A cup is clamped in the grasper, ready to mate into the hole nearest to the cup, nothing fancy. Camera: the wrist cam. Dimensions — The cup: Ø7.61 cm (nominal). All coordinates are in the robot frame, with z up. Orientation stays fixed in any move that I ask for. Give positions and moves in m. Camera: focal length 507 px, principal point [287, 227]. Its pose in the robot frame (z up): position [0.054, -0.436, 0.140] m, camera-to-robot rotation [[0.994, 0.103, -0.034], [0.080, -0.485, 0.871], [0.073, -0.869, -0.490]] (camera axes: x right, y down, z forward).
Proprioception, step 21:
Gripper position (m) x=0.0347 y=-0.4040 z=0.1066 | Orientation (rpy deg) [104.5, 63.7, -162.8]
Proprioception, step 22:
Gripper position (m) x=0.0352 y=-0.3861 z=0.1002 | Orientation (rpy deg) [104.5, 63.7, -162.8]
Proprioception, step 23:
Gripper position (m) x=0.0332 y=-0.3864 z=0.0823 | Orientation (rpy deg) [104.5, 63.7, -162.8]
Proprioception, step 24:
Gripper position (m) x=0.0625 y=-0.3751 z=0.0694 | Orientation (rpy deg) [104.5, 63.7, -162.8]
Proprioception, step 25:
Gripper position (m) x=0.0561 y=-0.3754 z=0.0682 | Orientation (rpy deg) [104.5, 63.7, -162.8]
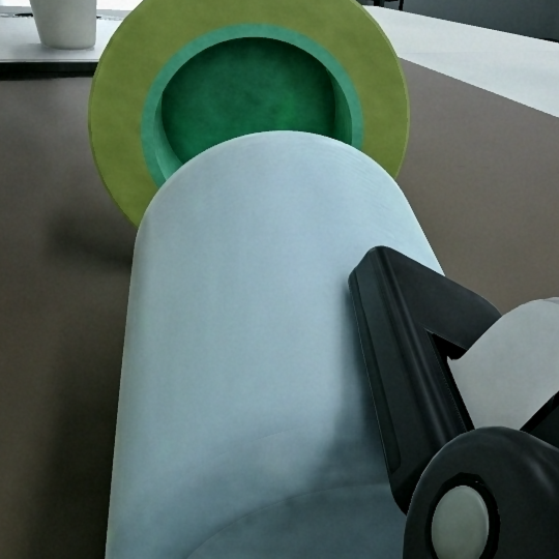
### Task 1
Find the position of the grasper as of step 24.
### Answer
x=0.0625 y=-0.3751 z=0.0694
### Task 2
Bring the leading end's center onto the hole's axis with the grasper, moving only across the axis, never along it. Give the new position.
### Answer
x=0.0546 y=-0.3757 z=0.0739
